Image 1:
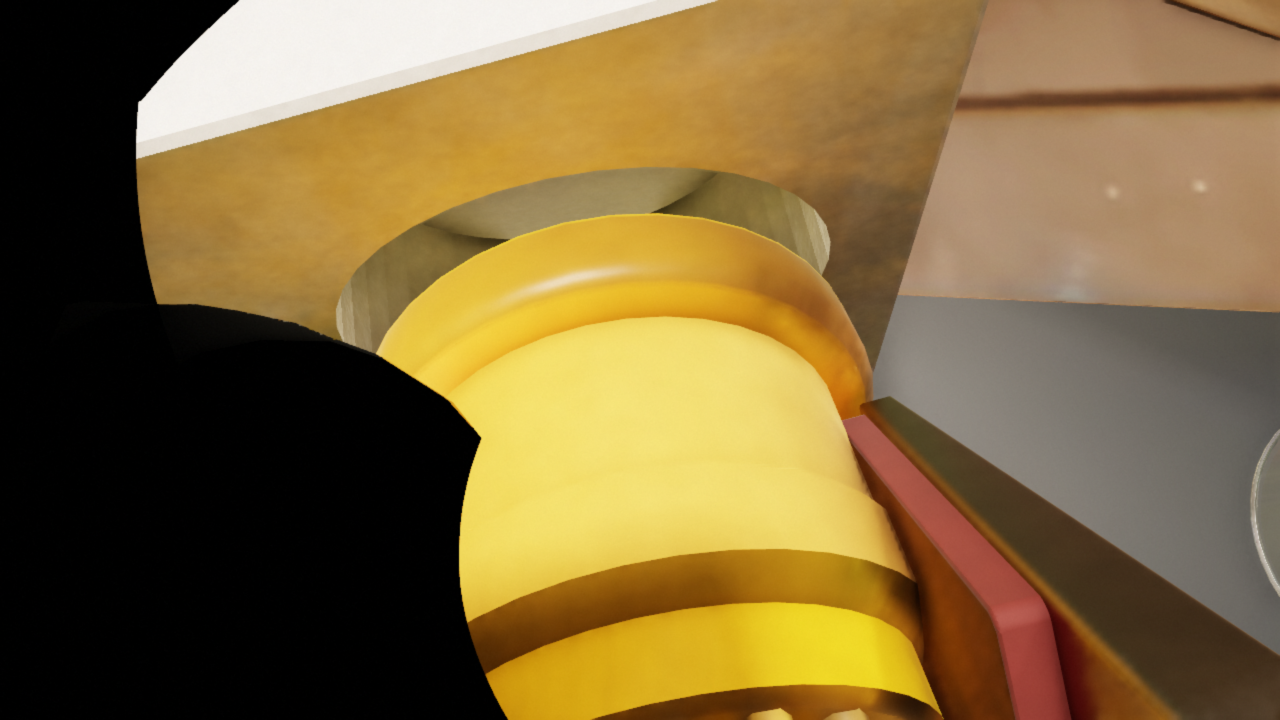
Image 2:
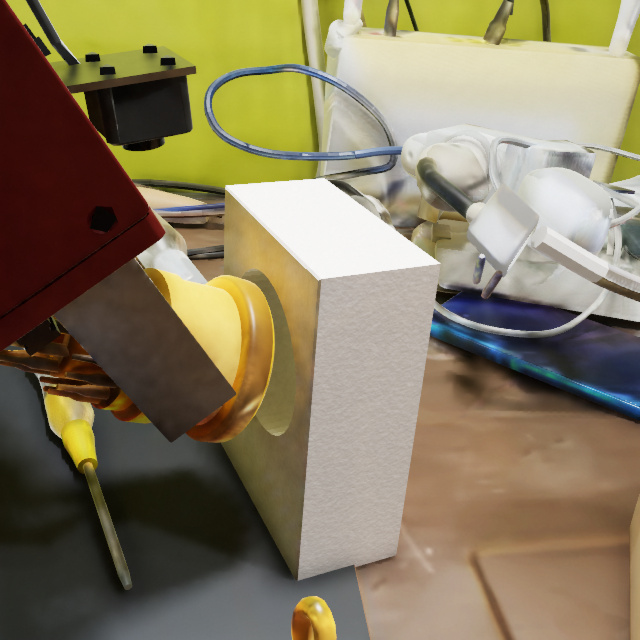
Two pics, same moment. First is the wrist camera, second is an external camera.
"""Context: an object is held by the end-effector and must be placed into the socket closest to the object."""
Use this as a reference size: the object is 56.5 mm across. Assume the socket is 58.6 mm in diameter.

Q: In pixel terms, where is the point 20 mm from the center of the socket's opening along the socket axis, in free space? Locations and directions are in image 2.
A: [207, 361]

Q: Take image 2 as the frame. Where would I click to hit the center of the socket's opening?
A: [262, 352]

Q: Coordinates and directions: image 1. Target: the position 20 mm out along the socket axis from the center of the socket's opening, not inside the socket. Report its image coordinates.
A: [620, 466]

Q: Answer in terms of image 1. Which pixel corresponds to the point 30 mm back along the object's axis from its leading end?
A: [658, 636]

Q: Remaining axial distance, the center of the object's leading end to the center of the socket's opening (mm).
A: 11.5 mm

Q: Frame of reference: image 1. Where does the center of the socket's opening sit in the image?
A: [591, 308]

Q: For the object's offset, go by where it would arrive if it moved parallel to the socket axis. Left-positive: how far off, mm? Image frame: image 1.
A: -0.9 mm

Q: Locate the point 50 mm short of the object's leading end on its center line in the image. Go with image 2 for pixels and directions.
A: [92, 335]

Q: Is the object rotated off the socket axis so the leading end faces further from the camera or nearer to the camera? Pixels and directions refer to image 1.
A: Further

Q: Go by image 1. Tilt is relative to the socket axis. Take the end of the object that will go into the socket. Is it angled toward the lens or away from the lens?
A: Away from the lens

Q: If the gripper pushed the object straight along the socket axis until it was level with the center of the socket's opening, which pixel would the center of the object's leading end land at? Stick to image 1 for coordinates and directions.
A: [598, 310]

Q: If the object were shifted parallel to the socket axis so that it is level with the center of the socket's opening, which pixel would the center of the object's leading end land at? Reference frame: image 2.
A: [263, 355]

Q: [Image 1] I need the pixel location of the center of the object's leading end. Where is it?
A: [615, 397]

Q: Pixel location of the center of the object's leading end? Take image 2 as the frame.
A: [231, 360]

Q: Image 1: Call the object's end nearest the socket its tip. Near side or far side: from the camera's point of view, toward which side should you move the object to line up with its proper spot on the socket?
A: Near side

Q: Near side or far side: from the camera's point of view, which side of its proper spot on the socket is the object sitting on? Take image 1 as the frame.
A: Far side

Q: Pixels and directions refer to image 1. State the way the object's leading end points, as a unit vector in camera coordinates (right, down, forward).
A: [-0.16, -0.72, 0.67]

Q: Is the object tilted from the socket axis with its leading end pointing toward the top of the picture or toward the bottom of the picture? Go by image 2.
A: Down
